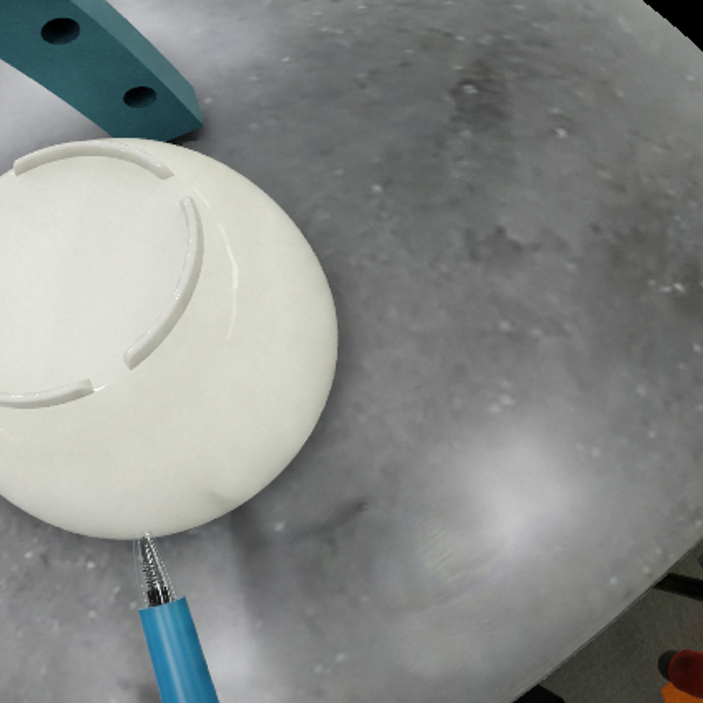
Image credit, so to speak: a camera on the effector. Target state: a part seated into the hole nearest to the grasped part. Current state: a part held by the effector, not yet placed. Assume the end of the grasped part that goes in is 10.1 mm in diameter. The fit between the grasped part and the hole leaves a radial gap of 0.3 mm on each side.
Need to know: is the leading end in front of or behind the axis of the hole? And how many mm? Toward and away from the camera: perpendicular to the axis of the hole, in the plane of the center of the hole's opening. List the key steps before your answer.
Leading end at [141, 532], hole at [60, 31]
Gap along the axis ≈ 145.8 mm
Pushed straight in, it lands at [77, 43]
Its miss has a component of 14.2 px away from the viewer
Scale that way ≈ 2.44 px/mm
Offset = 14.2 / 2.44 = 5.8 mm
=> 5.8 mm behind
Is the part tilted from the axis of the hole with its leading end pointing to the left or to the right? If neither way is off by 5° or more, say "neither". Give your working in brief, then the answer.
Leading end at [141, 532]
30 mm back along its center line: [182, 674]
If it were straight, that would be at [160, 680]
The difference has a component of 22.5 px to the right
At about 4.91 px/mm, that's 22.5 / 4.91 = 4.6 mm
Its back end leans asin(4.6 / 30) = 9° that way, so its leading end points to the left
=> left
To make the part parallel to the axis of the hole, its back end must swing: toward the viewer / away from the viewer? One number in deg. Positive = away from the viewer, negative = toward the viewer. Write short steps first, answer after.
If it were straight, the part would be seen about 87° from end-on
It's seen about 88° from end-on
Its back end leans 88 - 87 = 1° away from the viewer, so its leading end points toward the viewer
=> -1
